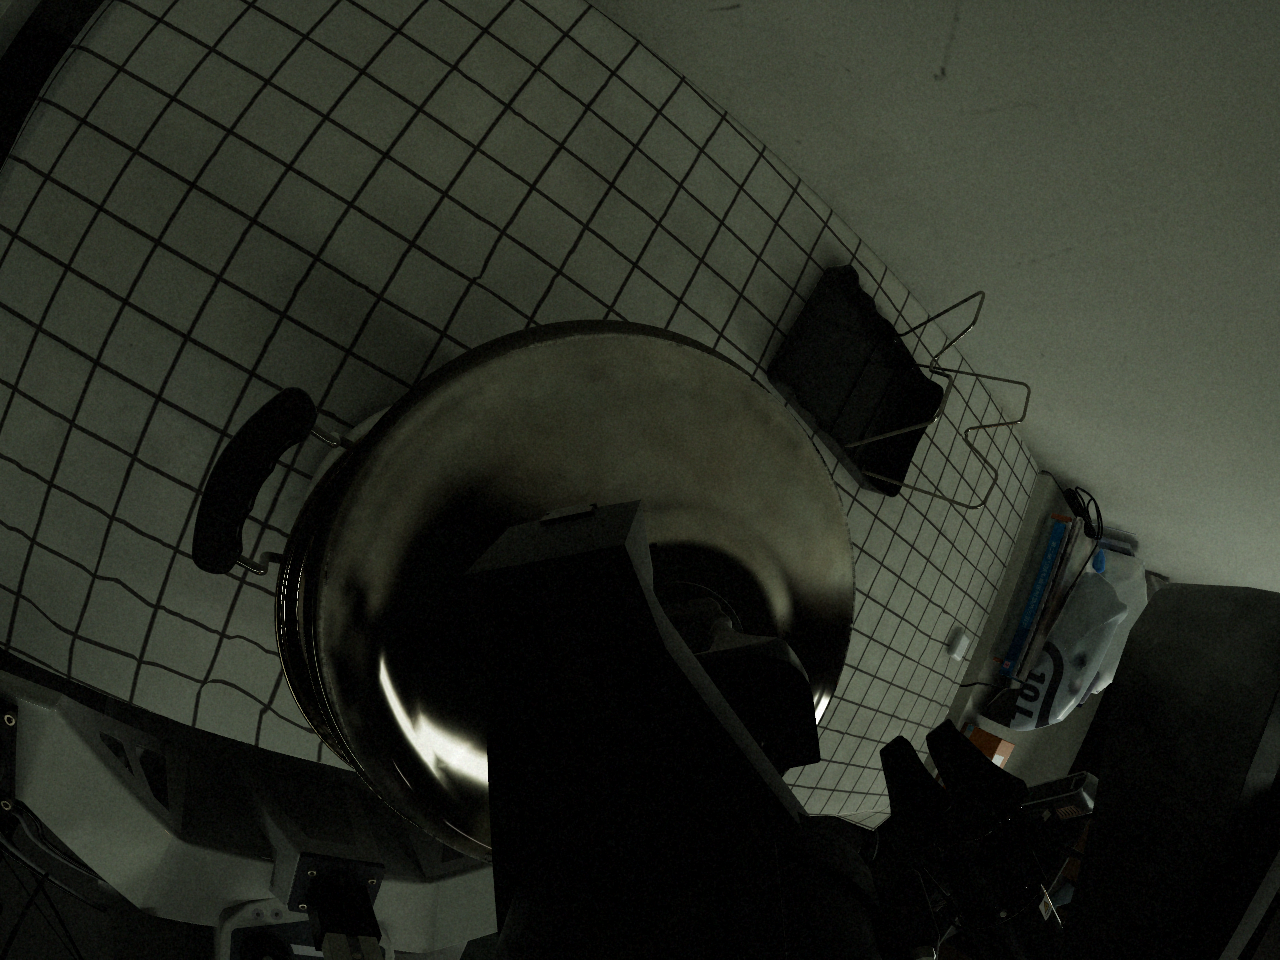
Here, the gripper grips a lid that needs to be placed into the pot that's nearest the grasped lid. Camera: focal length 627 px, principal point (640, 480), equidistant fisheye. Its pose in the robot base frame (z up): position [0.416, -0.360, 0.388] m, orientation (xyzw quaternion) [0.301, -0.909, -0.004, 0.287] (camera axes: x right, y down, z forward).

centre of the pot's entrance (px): (510, 617)
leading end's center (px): (611, 623)
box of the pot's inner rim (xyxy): [281, 389, 693, 799]
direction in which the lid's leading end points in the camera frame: [-0.42, -0.09, 0.90]
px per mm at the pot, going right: 1.9
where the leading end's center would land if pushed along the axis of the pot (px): (525, 557)

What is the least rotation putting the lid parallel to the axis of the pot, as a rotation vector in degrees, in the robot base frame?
[0, -9, 0]

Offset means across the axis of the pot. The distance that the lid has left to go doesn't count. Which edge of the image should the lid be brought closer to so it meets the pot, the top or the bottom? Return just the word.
bottom

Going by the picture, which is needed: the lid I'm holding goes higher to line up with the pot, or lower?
lower

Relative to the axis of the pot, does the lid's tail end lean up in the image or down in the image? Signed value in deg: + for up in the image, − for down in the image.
6

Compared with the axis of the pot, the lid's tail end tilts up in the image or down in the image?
up

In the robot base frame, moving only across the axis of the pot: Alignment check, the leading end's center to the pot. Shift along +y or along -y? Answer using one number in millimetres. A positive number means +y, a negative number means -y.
29

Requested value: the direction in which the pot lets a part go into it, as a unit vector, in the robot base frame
[0.00, 0.00, -1.00]

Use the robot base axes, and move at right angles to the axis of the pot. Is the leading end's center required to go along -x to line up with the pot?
yes

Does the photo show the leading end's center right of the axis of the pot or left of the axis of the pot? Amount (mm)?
10 mm right
